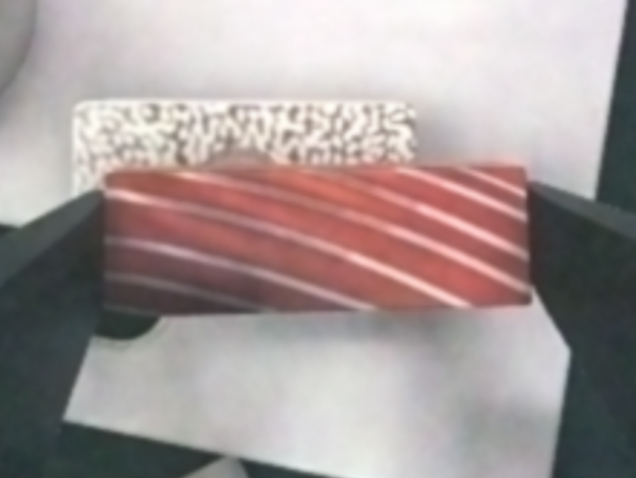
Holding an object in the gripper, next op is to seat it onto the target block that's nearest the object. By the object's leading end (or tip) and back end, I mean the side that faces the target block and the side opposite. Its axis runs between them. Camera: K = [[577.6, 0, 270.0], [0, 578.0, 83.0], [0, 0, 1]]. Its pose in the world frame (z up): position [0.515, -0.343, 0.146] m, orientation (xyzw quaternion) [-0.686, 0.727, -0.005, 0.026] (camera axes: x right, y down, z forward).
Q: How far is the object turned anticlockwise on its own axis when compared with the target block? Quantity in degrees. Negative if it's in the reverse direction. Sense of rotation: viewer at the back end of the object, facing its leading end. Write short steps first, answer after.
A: Across its leading end, its midline runs from (116, 231) to (504, 223)
Matched to the target block, that would run from (116, 229) to (504, 225)
So it's rolled about 1° anticlockwise
=> 1
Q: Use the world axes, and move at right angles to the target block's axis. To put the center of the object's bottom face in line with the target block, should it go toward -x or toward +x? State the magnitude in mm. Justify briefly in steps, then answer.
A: Move to the right ≈ -13.9 mm, along [-0.06, -1.00, 0.00]
Move toward the bottom of the picture ≈ -5.7 mm, along [-1.00, 0.06, 0.00]
x: -13.9 × -0.06 + -5.7 × -1.0 = 6.5 mm
=> 6.5 mm +x
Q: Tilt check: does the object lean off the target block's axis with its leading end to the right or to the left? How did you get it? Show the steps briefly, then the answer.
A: Leading end at (313, 227)
10 mm back along its center line: (320, 239)
If it were straight, that would be at (315, 239)
The difference has a component of 4.4 px to the right
At about 5.71 px/mm, that's 4.4 / 5.71 = 0.8 mm
Its back end leans asin(0.8 / 10) = 5° that way, so its leading end points to the left
=> left
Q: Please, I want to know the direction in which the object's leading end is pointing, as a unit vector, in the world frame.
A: [0.00, 0.08, -1.00]
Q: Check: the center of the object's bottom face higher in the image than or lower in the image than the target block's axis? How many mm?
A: 5.7 mm lower
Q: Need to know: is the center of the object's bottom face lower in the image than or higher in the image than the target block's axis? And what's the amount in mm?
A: 5.7 mm lower
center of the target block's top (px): (243, 193)
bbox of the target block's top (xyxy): [69, 100, 421, 288]
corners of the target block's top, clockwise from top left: (71, 101), (418, 100), (421, 288), (69, 285)
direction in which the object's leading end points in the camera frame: [-0.05, 0.05, 1.00]
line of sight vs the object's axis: 13°
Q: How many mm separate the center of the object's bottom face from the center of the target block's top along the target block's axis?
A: Unclear from nearly end-on: probably 4 to 16 mm. A side view would help.
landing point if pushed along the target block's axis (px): (312, 222)
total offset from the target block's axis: 15.1 mm
